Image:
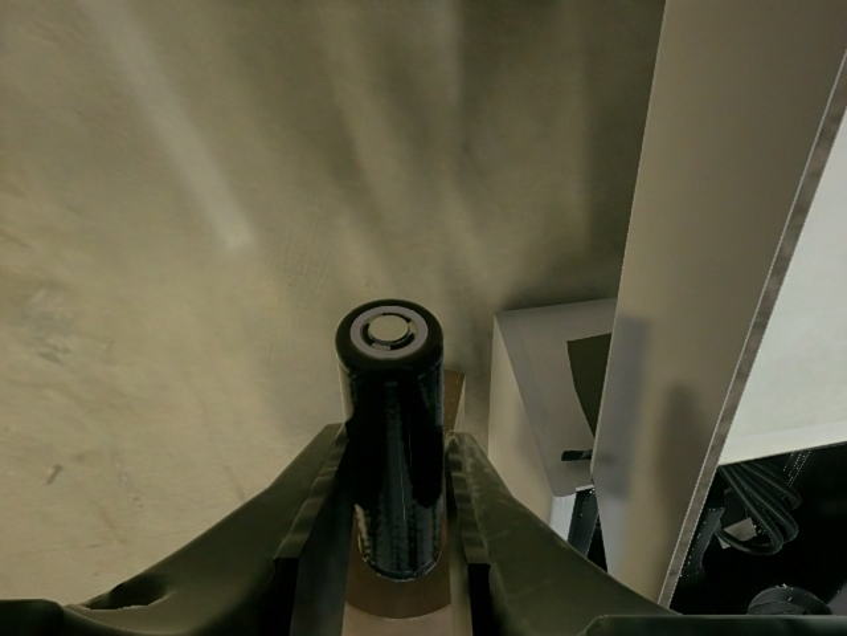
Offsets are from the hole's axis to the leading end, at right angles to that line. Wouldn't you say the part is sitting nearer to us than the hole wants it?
Yes

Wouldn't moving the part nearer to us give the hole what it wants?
No

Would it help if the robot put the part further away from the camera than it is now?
Yes
